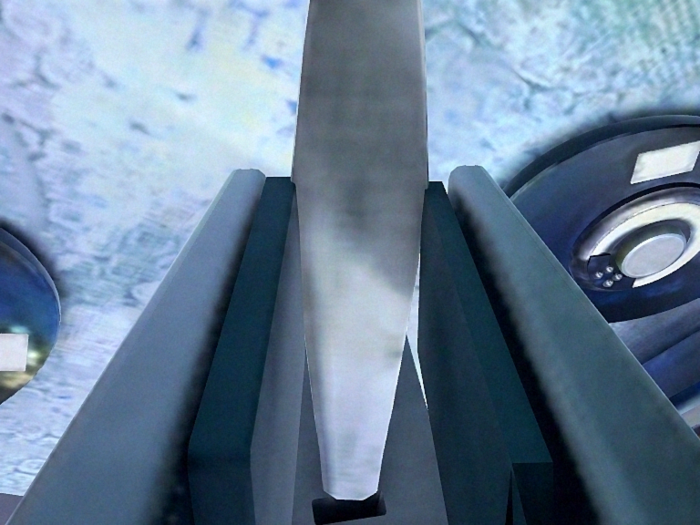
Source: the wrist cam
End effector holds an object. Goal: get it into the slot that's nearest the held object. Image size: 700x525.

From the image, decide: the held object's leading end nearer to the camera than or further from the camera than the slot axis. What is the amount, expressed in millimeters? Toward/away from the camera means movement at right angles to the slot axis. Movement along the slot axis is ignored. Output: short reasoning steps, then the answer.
Leading end at (350, 493), slot at (349, 507)
Gap along the axis ≈ 10.4 mm
Pushed straight in, it lands at (346, 515)
Its miss has a component of 8.7 px nearer to the camera
Scale that way ≈ 5.16 px/mm
Offset = 8.7 / 5.16 = 1.7 mm
Final answer: 1.7 mm nearer
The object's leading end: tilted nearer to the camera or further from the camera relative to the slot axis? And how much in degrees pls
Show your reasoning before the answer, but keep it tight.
Leading end at (350, 493)
50 mm back along its center line: (355, 326)
If it were straight, that would be at (376, 332)
The difference has a component of 2.6 px further from the camera
At about 6.47 px/mm, that's 2.6 / 6.47 = 0.4 mm
Its rear end leans asin(0.4 / 50) = 0° that way
Final answer: 0 degrees
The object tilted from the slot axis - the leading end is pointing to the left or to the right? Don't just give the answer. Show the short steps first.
Leading end at (350, 493)
50 mm back along its center line: (355, 326)
If it were straight, that would be at (376, 332)
The difference has a component of 22.2 px to the left
At about 7.92 px/mm, that's 22.2 / 7.92 = 2.8 mm
Its rear end leans asin(2.8 / 50) = 3° that way, so its leading end points to the right
Final answer: Right
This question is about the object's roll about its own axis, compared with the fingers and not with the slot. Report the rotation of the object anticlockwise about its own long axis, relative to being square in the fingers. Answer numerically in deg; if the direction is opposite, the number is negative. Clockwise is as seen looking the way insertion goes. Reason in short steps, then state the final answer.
Across its leading end, its midline runs from (329, 492) to (370, 493)
Square in the fingers, that would run from (329, 493) to (370, 493)
So it's rolled about 2° clockwise
Final answer: -2
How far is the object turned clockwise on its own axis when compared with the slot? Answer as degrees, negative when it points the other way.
12
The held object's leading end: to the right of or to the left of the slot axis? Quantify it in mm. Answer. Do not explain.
0.2 mm left
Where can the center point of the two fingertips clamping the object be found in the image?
(358, 268)
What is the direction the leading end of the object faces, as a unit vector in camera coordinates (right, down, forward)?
[-0.01, 0.66, 0.75]
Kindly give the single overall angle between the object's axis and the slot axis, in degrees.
3
